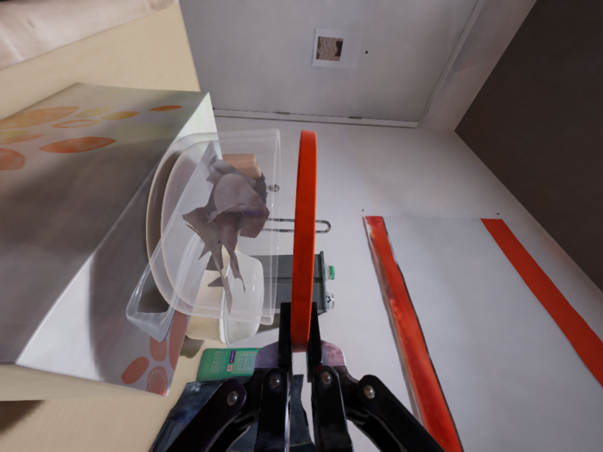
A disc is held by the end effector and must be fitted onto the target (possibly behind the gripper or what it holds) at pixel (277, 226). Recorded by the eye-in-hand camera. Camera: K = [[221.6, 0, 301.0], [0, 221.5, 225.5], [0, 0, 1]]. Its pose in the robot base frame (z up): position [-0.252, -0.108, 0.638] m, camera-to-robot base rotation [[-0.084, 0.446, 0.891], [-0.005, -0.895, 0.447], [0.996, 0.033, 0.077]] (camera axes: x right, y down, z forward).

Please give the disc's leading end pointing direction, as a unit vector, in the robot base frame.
[0.07, 0.05, -1.00]

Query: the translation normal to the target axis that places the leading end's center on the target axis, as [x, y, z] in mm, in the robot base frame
[5.9, 12.6, 0.0]

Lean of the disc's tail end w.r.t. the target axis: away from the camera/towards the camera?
towards

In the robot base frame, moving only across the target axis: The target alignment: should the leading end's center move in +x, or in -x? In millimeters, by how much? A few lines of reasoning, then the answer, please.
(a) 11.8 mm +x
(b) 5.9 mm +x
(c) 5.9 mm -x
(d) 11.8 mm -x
Move down in the image ≈ -8.9 mm, along [0.42, -0.91, 0.00]
Move away from the camera ≈ 10.6 mm, along [0.91, 0.42, 0.00]
x: -8.9 × 0.42 + 10.6 × 0.91 = 5.9 mm
Final answer: b

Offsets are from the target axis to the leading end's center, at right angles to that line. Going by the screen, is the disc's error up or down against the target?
The error is down on the screen.

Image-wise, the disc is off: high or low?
Low

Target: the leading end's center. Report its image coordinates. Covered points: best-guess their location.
[297, 238]

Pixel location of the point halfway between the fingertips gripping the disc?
[298, 310]

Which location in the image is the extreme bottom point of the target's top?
[273, 317]

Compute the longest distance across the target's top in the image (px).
196

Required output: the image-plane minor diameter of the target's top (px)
7

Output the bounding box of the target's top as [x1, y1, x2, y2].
[270, 128, 280, 324]

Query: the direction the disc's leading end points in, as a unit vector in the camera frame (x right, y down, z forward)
[-1.00, -0.04, 0.01]

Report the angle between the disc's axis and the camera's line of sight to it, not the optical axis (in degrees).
89

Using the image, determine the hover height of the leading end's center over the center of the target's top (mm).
16.9

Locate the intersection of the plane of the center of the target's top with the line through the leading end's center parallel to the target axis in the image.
[276, 237]

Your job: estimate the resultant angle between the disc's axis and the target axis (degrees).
5
